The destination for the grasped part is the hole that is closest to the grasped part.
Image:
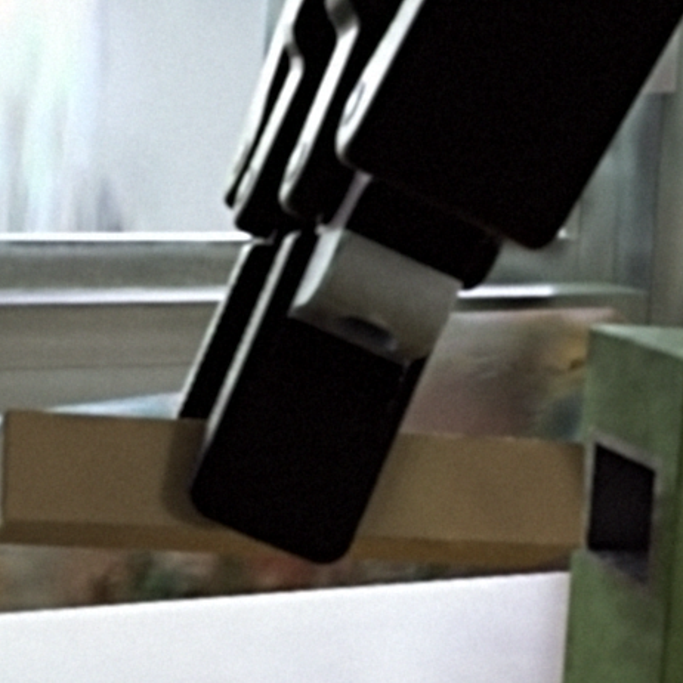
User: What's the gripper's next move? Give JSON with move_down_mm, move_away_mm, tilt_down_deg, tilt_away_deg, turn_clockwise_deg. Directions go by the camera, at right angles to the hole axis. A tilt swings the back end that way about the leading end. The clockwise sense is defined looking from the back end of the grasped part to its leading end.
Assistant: {"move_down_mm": 0.4, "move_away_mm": 0.4, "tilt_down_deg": 2, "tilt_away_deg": 0, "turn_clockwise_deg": 18}
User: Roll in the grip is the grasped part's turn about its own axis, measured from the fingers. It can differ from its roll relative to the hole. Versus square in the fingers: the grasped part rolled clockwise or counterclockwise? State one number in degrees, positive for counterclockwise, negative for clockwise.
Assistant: 10.9
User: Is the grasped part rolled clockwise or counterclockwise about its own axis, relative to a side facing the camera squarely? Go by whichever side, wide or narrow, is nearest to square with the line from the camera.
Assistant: counterclockwise
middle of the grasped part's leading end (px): [557, 507]
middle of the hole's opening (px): [619, 511]
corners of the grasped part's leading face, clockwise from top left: [531, 469], [586, 441], [586, 547], [531, 568]
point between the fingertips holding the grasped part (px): [234, 529]
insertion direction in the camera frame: [0.96, 0.02, 0.27]
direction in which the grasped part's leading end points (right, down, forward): [0.96, 0.05, 0.26]
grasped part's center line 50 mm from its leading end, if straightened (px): [191, 498]
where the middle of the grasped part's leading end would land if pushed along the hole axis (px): [620, 508]
